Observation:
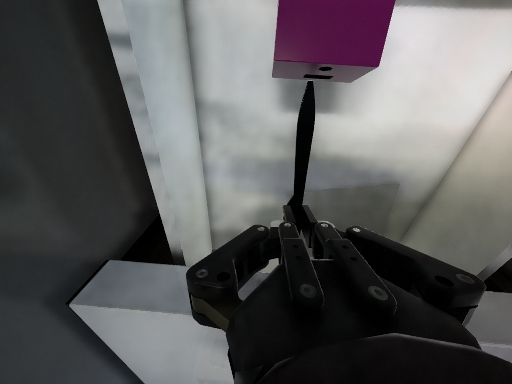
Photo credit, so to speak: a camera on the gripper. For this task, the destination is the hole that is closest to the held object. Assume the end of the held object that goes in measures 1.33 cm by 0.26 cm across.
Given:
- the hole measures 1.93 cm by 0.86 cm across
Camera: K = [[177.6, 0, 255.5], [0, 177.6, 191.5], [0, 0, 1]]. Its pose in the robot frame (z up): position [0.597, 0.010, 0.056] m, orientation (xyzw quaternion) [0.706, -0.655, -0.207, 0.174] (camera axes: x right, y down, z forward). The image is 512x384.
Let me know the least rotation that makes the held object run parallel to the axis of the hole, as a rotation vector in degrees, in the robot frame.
[-1, 1, -3]
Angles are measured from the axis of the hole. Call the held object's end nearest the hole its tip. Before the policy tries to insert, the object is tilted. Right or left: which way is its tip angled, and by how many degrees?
Left, 3 degrees
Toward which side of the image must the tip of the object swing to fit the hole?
Right
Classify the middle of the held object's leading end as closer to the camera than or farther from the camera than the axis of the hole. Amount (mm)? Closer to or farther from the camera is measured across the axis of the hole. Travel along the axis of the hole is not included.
Can't tell exactly from this view: somewhere between 4.0 mm closer and 6.0 mm farther. A closer look or another angle would help.
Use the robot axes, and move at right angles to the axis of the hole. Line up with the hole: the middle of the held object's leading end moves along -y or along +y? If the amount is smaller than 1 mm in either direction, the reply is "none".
-y
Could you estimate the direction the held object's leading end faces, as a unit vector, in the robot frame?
[0.98, 0.06, -0.19]
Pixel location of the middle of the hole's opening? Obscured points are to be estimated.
[317, 76]
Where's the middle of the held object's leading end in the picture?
[310, 81]
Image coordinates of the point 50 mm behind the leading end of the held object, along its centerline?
[303, 151]
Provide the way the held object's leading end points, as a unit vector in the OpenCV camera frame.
[0.01, -0.94, -0.34]
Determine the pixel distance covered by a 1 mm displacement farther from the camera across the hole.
0.4
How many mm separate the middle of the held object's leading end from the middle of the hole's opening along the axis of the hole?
2.2 mm
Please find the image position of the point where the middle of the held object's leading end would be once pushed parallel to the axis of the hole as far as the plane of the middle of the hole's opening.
[310, 77]
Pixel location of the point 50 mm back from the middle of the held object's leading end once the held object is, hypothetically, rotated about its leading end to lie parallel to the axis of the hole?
[300, 151]
